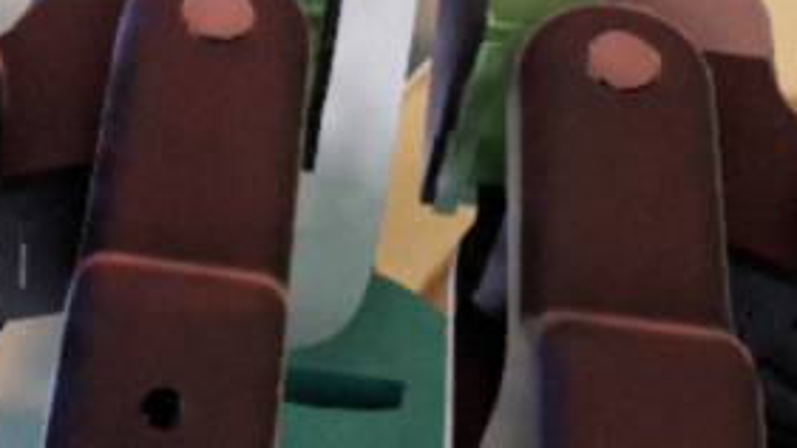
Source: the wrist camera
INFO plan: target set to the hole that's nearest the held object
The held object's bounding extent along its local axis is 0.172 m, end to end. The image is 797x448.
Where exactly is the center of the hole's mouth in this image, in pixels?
(317,388)

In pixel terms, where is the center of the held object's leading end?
(280,344)

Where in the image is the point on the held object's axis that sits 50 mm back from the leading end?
(344,34)

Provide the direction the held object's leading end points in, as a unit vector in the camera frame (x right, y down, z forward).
[-0.05, 0.63, 0.77]

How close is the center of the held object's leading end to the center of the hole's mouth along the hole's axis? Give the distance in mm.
1.1 mm

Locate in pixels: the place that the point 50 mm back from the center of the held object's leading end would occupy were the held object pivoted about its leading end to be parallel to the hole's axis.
(349,4)

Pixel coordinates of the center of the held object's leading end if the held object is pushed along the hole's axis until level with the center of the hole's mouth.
(278,350)

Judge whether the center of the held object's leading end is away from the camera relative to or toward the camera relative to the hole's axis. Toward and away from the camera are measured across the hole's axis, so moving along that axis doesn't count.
away

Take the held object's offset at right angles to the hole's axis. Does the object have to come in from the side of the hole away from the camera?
Yes

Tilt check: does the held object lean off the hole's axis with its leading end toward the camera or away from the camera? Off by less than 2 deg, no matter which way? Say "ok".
away

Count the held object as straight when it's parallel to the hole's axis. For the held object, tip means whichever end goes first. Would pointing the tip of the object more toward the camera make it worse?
No

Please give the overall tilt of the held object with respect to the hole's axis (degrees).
5 deg

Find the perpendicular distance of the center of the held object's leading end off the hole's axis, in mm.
6.4 mm
